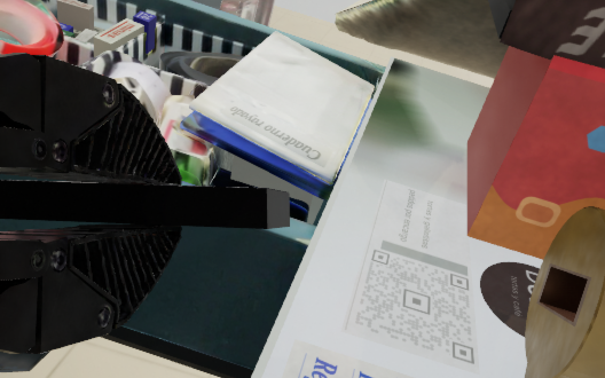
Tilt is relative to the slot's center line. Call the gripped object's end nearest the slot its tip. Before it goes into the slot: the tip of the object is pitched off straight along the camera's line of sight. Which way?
Toward the lens

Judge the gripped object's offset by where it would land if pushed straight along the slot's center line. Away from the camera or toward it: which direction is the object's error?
Away from the camera.

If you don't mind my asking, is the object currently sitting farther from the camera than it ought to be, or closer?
farther

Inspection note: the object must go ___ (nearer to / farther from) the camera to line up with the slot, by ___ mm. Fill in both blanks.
Nearer to, 1.7 mm

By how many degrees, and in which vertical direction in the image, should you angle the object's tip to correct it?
15° down

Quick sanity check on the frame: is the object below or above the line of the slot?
Below

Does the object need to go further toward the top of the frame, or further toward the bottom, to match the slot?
Further toward the top

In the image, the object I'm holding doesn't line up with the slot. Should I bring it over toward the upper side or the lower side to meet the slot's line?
upper
